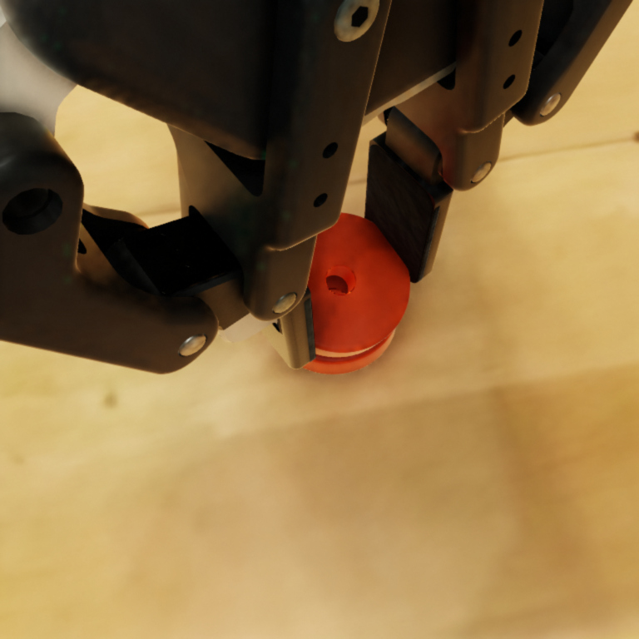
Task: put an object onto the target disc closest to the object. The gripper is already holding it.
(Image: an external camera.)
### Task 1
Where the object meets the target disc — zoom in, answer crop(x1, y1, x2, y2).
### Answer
crop(230, 150, 490, 410)
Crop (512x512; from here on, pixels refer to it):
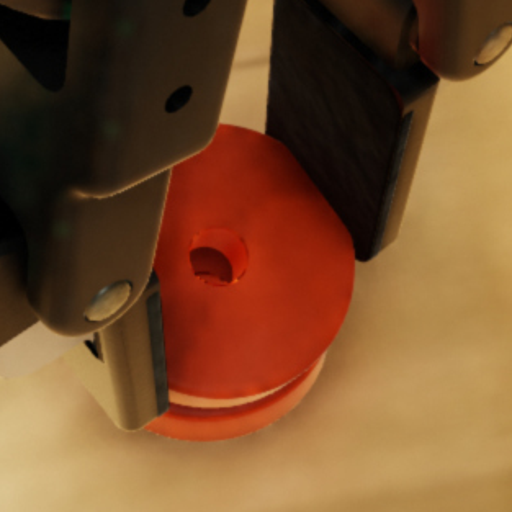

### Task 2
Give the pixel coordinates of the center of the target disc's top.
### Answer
(202, 296)

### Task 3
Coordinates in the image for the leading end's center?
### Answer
(205, 274)

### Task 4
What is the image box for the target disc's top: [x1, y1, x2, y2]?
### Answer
[70, 185, 336, 418]

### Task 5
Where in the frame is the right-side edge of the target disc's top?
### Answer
(336, 299)

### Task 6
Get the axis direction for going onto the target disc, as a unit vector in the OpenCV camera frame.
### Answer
[0.01, 0.44, 0.90]

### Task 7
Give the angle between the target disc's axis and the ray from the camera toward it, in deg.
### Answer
28°

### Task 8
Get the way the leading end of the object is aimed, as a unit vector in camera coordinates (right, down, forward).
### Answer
[-0.16, 0.21, 0.97]

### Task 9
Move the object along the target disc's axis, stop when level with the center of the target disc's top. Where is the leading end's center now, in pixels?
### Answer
(204, 296)

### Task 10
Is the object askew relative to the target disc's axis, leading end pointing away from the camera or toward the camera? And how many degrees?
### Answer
away, 14°

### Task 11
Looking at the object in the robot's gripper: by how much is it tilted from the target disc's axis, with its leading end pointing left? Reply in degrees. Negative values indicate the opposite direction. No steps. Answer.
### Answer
10
